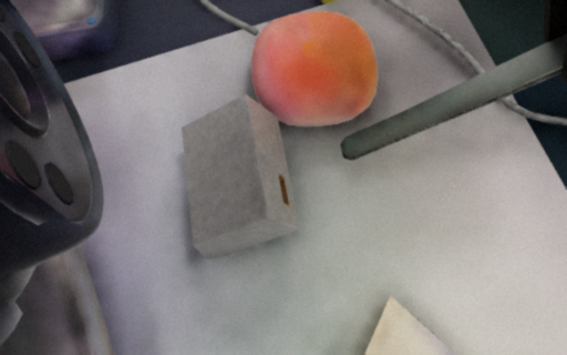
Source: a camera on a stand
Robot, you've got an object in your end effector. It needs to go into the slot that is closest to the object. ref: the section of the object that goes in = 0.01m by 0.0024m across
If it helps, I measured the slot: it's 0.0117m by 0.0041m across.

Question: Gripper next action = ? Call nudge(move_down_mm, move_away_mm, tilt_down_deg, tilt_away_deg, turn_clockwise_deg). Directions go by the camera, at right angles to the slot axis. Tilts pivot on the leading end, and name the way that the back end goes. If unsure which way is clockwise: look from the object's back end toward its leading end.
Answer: nudge(5.1, -1.4, 1, -1, -7)

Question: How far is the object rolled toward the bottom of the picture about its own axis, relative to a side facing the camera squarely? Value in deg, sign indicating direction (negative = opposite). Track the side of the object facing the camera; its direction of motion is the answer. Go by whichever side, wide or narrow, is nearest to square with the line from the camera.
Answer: -35

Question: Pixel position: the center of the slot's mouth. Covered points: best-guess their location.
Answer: (283, 189)

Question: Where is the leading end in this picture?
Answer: (342, 151)

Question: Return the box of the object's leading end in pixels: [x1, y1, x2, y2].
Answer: [339, 141, 345, 161]

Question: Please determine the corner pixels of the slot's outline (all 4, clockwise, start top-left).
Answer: (278, 175), (283, 177), (288, 204), (283, 202)

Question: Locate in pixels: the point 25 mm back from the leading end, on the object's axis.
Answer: (405, 123)

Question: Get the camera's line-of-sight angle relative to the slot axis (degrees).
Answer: 65

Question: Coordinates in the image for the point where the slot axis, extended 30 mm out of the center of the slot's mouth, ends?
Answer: (352, 162)

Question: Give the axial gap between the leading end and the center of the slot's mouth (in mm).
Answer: 27.7

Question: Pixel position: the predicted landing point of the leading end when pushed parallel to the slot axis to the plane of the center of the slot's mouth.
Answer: (280, 177)
